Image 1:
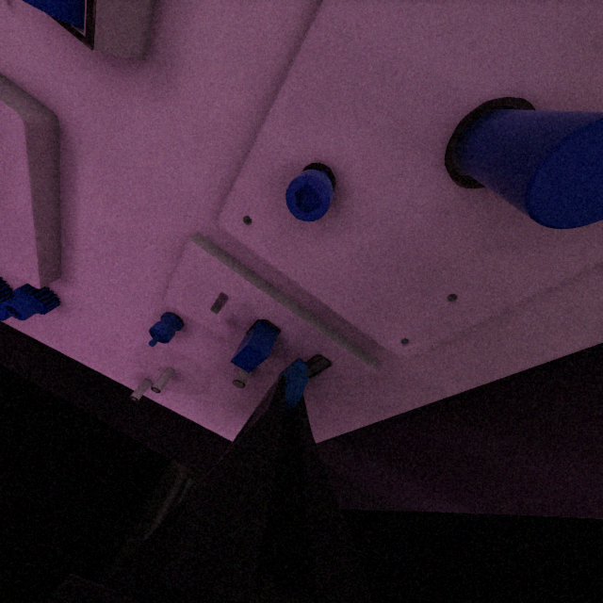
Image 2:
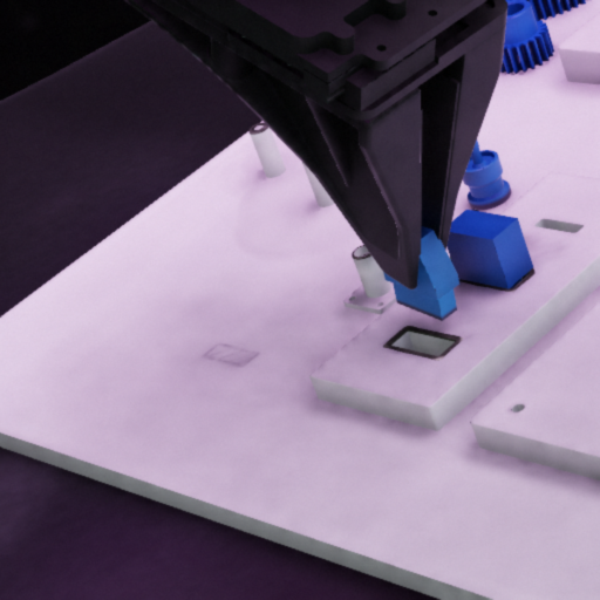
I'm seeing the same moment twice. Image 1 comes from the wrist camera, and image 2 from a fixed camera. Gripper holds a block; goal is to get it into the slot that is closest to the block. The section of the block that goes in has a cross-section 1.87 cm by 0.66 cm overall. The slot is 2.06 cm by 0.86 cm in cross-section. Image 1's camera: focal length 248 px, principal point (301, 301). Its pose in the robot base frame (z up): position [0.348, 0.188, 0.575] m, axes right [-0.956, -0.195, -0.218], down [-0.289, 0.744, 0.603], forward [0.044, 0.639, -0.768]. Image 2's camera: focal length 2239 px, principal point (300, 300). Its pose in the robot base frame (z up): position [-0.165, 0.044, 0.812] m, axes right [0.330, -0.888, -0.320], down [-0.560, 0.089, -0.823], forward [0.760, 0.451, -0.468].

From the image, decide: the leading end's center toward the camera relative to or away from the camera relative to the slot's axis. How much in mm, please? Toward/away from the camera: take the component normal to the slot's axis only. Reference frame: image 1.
0.1 mm toward
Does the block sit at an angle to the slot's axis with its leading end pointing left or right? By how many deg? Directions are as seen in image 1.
1.5° left
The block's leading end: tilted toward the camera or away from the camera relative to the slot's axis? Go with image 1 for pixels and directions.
Away
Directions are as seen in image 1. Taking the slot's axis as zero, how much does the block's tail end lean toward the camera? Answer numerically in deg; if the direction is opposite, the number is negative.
+8.2
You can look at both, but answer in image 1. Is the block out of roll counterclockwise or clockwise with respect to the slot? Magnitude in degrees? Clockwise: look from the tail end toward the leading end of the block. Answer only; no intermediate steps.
1.9° clockwise
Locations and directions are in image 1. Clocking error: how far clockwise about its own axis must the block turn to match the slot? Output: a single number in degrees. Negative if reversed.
-1.9
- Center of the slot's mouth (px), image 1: (313, 366)
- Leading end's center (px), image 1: (293, 368)
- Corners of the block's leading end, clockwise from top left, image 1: (279, 373), (299, 357), (308, 363), (288, 379)
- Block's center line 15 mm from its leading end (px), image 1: (287, 389)
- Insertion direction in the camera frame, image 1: [0.22, -0.60, 0.77]
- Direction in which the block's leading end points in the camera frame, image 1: [0.17, -0.50, 0.85]
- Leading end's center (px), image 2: (426, 306)
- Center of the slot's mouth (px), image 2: (422, 342)
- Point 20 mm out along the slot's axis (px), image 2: (402, 285)
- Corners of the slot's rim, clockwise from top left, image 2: (388, 344), (407, 328), (457, 340), (438, 356)
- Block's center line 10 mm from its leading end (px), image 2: (421, 278)
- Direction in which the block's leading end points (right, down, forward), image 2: [0.20, 0.82, 0.54]
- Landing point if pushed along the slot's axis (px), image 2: (432, 320)
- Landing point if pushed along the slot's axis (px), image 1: (295, 361)
